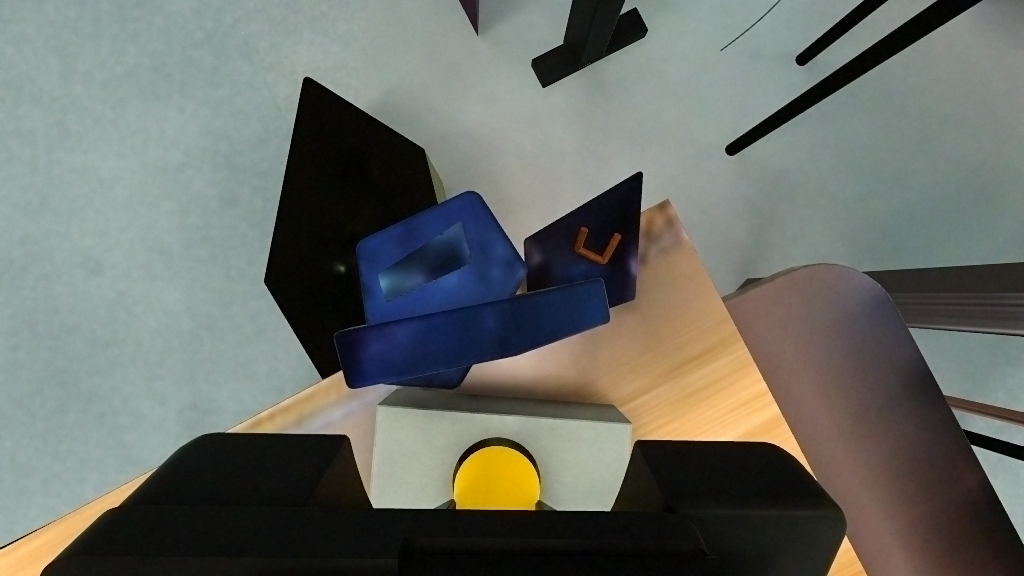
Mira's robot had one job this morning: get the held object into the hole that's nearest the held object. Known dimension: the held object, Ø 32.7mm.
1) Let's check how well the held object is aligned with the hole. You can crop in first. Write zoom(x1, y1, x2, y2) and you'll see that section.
zoom(390, 376, 590, 576)
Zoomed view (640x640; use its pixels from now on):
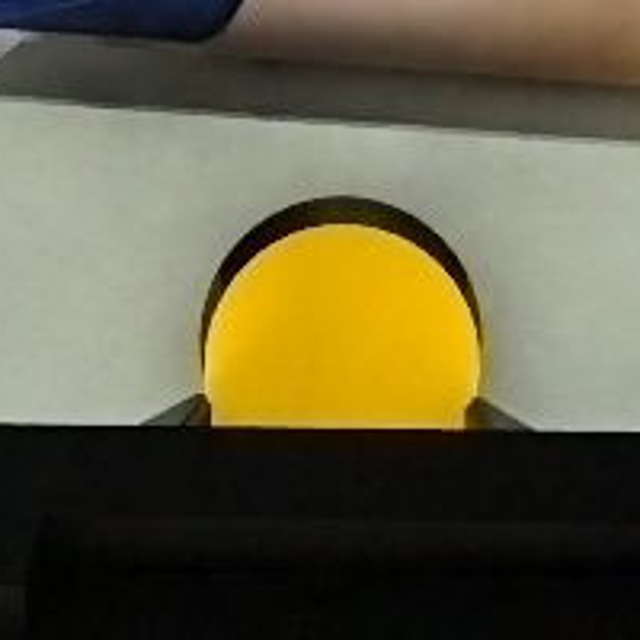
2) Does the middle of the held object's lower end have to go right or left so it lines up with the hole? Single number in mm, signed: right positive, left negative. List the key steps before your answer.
Leading end at (342, 357), hole at (341, 338)
Gap along the axis ≈ 1.5 mm
Pushed straight in, it lands at (342, 352)
Its miss has a component of 2.6 px right
Scale that way ≈ 8.25 px/mm
Offset = 2.6 / 8.25 = 0.3 mm
So: -0.3
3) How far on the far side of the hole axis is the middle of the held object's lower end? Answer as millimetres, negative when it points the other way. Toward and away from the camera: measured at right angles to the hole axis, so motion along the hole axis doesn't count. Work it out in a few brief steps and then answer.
Leading end at (342, 357), hole at (341, 338)
Gap along the axis ≈ 1.5 mm
Pushed straight in, it lands at (342, 352)
Its miss has a component of 13.6 px to the far side
Scale that way ≈ 8.34 px/mm
Offset = 13.6 / 8.34 = 1.6 mm
So: 1.6
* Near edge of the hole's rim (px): (348, 196)
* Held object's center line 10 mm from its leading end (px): (340, 402)
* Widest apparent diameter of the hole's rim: 286 px
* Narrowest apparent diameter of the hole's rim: 280 px
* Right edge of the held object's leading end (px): (478, 364)
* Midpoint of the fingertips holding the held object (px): (328, 430)
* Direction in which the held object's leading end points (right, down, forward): [-0.01, 0.00, 1.00]
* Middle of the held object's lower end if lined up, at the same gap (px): (340, 344)
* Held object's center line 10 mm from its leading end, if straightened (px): (340, 399)
